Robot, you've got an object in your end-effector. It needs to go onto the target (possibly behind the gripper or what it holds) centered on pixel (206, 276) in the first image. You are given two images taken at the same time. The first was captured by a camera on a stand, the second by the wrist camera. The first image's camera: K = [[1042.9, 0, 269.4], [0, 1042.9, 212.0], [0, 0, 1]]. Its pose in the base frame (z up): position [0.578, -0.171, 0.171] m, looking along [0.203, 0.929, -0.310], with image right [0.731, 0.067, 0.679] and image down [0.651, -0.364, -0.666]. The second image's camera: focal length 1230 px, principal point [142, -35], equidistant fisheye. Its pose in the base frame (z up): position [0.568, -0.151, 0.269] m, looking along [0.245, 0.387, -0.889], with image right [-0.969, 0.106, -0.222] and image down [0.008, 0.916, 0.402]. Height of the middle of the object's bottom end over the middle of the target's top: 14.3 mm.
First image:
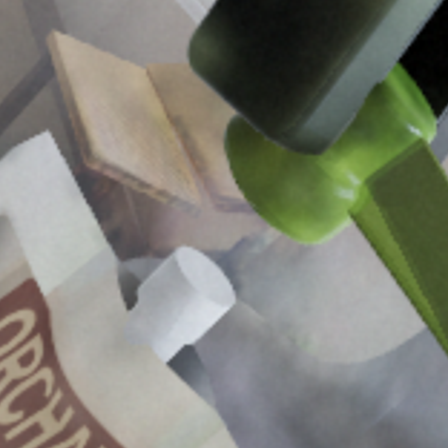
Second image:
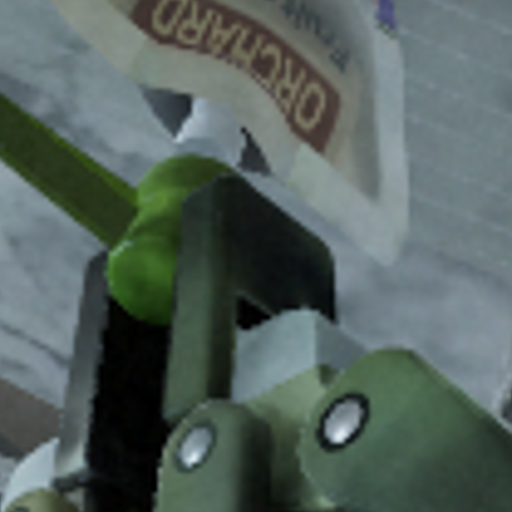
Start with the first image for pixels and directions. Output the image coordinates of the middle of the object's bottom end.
[265, 189]

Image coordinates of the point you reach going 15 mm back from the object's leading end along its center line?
[364, 114]

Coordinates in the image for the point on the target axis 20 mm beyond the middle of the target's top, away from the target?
[318, 166]

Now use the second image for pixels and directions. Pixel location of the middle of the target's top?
[203, 164]

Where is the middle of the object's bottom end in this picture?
[204, 206]

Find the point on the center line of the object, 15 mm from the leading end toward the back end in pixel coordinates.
[169, 262]

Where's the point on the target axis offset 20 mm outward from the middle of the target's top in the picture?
[176, 246]

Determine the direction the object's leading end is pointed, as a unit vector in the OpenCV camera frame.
[0.33, -0.29, 0.90]

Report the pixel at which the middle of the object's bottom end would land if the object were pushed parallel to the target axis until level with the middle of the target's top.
[222, 150]

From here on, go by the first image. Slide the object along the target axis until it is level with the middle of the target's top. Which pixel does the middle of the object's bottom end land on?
[185, 269]

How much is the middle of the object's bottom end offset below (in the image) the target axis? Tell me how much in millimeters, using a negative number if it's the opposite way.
-2.4

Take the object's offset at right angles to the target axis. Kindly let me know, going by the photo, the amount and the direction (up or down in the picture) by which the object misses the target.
Up, 2.4 mm

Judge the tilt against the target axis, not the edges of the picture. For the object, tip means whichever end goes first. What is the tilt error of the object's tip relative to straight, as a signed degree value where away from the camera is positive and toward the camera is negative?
+5.4°

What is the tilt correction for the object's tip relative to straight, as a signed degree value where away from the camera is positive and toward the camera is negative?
-5.4°

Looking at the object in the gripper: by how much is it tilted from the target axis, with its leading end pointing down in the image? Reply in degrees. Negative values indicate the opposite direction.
-7.3

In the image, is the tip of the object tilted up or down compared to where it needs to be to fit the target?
up

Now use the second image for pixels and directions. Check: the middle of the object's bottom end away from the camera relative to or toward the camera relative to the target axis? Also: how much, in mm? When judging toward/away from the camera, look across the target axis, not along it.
toward, 3.4 mm

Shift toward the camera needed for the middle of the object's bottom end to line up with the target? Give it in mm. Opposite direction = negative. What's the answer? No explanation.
-3.4

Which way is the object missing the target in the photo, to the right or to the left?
It's missing it to the right.

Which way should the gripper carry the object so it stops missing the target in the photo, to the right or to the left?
It should carry it to the left.
